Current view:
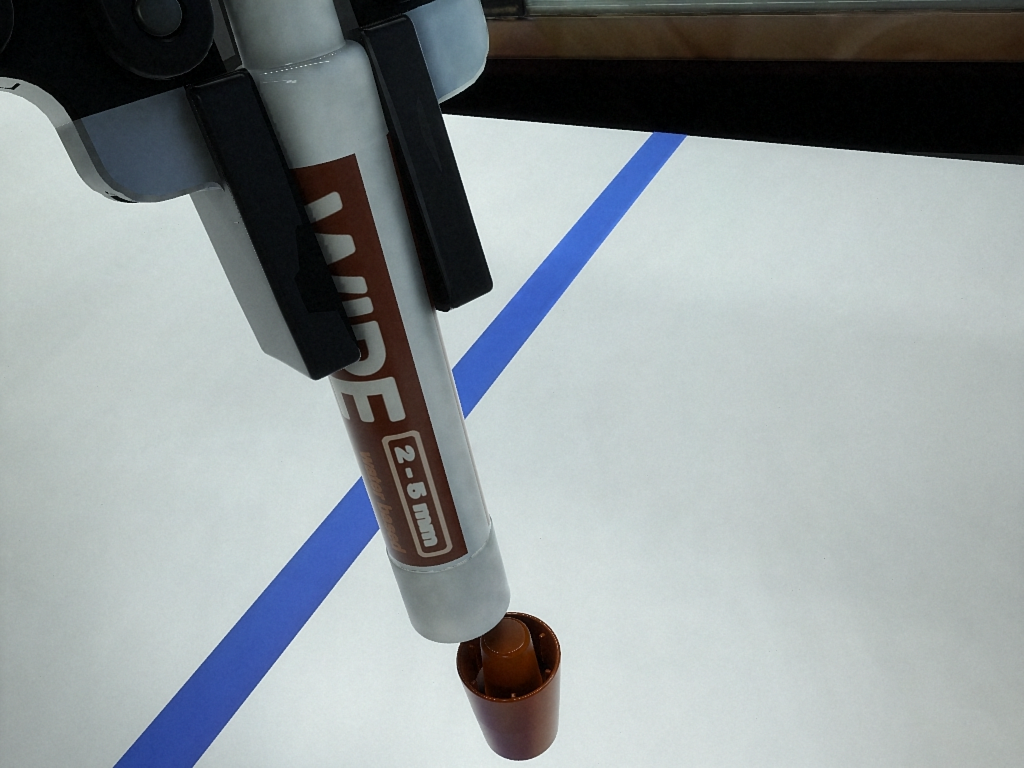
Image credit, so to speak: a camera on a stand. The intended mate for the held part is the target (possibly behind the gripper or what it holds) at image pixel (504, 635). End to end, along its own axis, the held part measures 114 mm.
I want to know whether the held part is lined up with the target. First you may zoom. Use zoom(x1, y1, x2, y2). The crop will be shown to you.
zoom(370, 470, 590, 690)
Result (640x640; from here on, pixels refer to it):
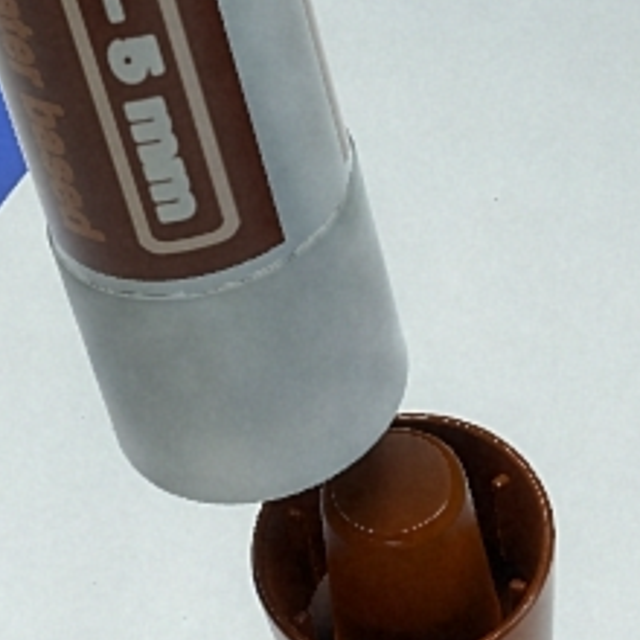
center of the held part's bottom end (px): (262,390)
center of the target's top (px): (391,482)
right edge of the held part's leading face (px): (408,351)
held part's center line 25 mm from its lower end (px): (163,62)
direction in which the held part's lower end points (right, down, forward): [0.19, 0.84, 0.51]
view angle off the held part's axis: 46.7°
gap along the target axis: 5.9 mm
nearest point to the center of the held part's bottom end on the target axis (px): (380,420)
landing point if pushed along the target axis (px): (276,451)
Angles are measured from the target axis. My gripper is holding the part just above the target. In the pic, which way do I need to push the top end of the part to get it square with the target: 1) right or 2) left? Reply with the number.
1
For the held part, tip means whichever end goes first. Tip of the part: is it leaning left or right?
Right.
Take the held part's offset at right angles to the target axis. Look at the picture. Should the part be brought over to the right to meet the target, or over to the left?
right
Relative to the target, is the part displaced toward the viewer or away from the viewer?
Away from the viewer
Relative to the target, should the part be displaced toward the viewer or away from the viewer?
Toward the viewer
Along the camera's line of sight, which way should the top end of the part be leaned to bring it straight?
Toward the camera
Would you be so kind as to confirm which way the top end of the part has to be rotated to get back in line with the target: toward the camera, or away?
Toward
